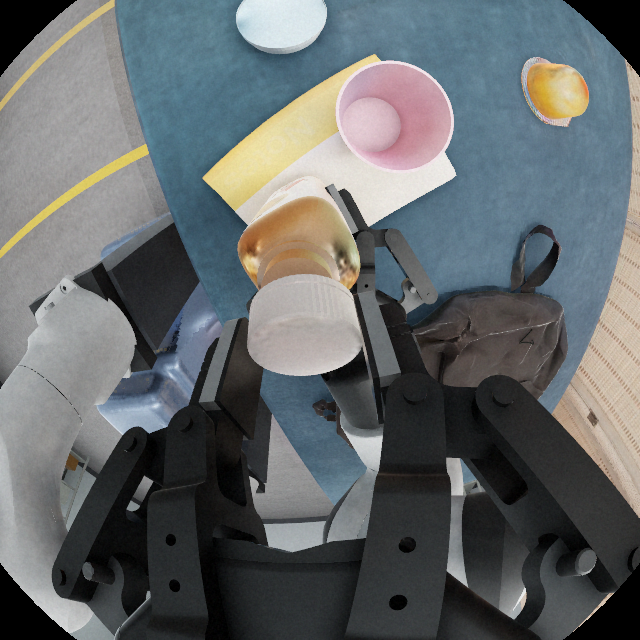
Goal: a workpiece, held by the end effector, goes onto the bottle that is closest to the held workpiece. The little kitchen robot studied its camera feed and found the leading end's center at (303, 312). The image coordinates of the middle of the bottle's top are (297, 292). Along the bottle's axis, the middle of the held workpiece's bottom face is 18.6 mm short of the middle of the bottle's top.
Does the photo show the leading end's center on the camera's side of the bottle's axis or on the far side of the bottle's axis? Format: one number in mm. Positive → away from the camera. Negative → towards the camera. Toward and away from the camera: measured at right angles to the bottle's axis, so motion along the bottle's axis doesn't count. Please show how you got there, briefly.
Leading end at (303, 312), bottle at (297, 292)
Gap along the axis ≈ 18.6 mm
Pushed straight on, it lands at (303, 287)
Its miss has a component of 4.8 px towards the camera
Scale that way ≈ 2.05 px/mm
Offset = 4.8 / 2.05 = 2.3 mm
Answer: -2.3
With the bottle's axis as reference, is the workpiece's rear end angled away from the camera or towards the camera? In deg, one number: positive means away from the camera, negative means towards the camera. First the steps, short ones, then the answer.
Leading end at (303, 312)
10 mm back along its center line: (304, 334)
If it were straight, that would be at (302, 328)
The difference has a component of 7.0 px away from the camera
At about 2.32 px/mm, that's 7.0 / 2.32 = 3.0 mm
Its rear end leans asin(3.0 / 10) = 17° that way, so its leading end points towards the camera
Answer: +17
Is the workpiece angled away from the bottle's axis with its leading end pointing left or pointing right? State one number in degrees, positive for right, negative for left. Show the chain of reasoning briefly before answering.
Leading end at (303, 312)
10 mm back along its center line: (304, 334)
If it were straight, that would be at (302, 328)
The difference has a component of 2.0 px right
At about 2.93 px/mm, that's 2.0 / 2.93 = 0.7 mm
Its rear end leans asin(0.7 / 10) = 4° that way, so its leading end points left
Answer: -4
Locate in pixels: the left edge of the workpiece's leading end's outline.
(250, 313)
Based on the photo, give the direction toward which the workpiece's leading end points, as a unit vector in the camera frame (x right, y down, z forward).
[-0.09, -0.80, 0.60]
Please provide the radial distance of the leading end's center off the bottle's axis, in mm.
3.5
